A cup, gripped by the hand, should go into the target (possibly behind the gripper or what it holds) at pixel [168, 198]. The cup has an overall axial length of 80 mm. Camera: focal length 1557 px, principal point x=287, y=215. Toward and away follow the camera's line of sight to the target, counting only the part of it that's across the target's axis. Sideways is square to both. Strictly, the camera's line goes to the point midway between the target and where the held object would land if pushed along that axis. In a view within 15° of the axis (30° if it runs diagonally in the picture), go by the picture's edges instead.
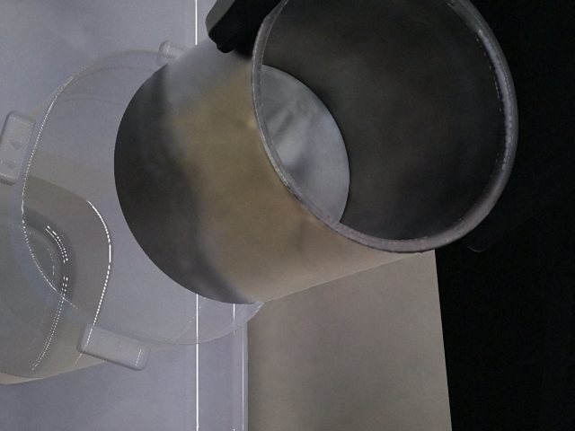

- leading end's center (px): x=235, y=175
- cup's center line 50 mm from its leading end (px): x=326, y=130
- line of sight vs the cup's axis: 29°
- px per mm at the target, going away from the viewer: 3.4
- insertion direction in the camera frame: [-0.47, 0.18, 0.87]
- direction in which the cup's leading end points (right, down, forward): [-0.47, 0.19, 0.86]
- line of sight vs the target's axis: 26°
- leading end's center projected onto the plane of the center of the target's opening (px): x=229, y=178
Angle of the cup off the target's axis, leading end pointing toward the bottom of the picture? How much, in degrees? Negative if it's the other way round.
1
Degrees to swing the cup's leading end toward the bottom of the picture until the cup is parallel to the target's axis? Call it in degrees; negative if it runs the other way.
-1
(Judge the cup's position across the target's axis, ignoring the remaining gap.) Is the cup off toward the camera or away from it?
away
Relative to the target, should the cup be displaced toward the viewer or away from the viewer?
Toward the viewer
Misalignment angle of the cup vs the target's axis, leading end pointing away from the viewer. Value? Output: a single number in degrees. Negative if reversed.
0
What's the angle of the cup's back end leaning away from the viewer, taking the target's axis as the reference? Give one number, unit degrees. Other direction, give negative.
0
